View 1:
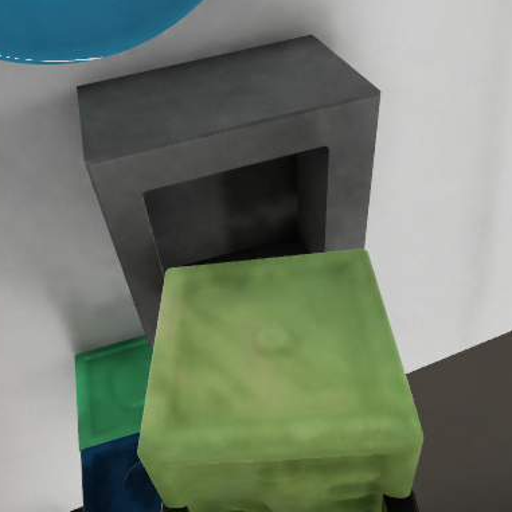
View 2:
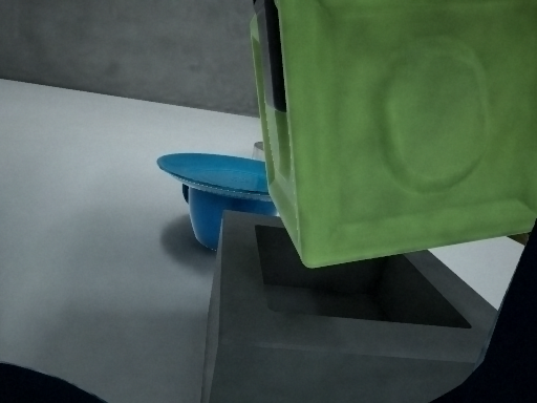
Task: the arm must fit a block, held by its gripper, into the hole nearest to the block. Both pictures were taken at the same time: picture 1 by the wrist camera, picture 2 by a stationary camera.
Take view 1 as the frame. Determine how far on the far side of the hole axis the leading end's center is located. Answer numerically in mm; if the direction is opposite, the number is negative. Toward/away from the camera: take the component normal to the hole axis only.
12
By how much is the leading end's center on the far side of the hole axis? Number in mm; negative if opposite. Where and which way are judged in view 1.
12
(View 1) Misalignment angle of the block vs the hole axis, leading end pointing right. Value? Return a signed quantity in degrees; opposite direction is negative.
15
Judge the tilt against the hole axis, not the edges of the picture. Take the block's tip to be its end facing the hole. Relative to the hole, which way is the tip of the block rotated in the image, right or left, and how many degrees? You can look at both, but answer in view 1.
Right, 15 degrees
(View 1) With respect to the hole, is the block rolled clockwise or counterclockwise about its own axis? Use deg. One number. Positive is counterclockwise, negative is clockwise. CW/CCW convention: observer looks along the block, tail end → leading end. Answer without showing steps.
2
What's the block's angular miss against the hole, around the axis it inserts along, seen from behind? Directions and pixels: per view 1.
2 degrees counterclockwise
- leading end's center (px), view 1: [271, 320]
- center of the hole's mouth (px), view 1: [244, 240]
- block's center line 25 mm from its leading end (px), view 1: [276, 393]
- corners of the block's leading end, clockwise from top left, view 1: [163, 264], [367, 244], [361, 366], [199, 377]
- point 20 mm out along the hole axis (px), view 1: [264, 282]
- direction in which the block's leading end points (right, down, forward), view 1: [0.03, -0.66, 0.75]
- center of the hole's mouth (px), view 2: [344, 267]
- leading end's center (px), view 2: [379, 209]
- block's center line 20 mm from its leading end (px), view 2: [378, 136]
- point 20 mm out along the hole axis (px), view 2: [360, 209]
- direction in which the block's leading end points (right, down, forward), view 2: [0.10, 0.95, 0.31]
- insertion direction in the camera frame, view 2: [-0.17, 0.94, 0.30]
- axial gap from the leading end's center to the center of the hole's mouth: 24 mm
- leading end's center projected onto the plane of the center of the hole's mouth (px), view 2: [357, 287]
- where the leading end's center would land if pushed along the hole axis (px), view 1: [248, 266]
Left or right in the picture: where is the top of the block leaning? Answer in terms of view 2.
Left
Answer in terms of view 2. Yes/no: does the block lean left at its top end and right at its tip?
yes
